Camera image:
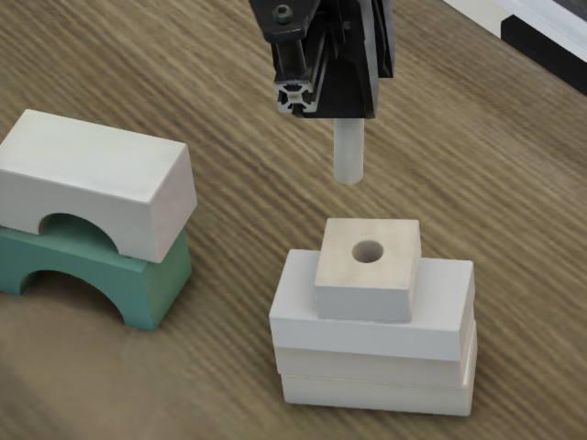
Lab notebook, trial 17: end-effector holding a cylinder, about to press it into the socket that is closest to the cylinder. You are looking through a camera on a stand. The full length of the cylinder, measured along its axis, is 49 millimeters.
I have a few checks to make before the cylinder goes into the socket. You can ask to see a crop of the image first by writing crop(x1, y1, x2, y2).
crop(260, 60, 470, 270)
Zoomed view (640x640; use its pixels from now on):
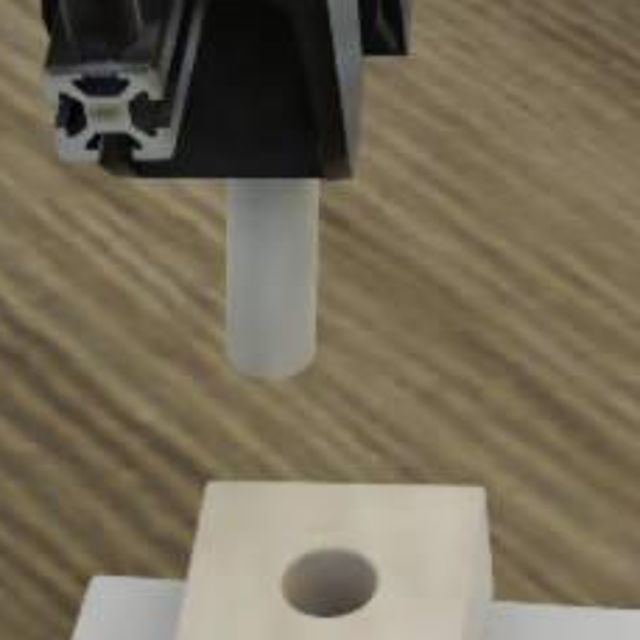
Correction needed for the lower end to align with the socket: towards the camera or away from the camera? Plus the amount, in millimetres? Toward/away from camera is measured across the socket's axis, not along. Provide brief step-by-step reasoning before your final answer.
Lower end at (270, 348), socket at (329, 581)
Gap along the axis ≈ 34.9 mm
Pushed straight in, it lands at (297, 599)
Its miss has a component of 14.3 px towards the camera
Scale that way ≈ 6.98 px/mm
Offset = 14.3 / 6.98 = 2.0 mm
So: Away, 2.0 mm
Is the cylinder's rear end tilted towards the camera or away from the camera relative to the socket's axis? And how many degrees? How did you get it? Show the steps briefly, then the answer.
If it were straight, the cylinder would be seen about 47° from end-on
It's seen about 46° from end-on
Its rear end leans 47 - 46 = 1° towards the camera, so its lower end points away from the camera
So: Towards, 1°
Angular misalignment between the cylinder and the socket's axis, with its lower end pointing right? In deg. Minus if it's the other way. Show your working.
Lower end at (270, 348)
20 mm back along its center line: (272, 199)
If it were straight, that would be at (254, 197)
The difference has a component of 18.3 px right
At about 10.48 px/mm, that's 18.3 / 10.48 = 1.7 mm
Its rear end leans asin(1.7 / 20) = 5° that way, so its lower end points left
So: -5
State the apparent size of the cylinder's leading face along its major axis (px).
90 px
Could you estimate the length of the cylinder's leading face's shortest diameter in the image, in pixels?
62 px
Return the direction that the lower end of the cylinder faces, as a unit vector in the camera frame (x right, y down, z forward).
[0.01, 0.70, 0.71]
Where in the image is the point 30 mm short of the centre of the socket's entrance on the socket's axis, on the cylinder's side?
(307, 367)
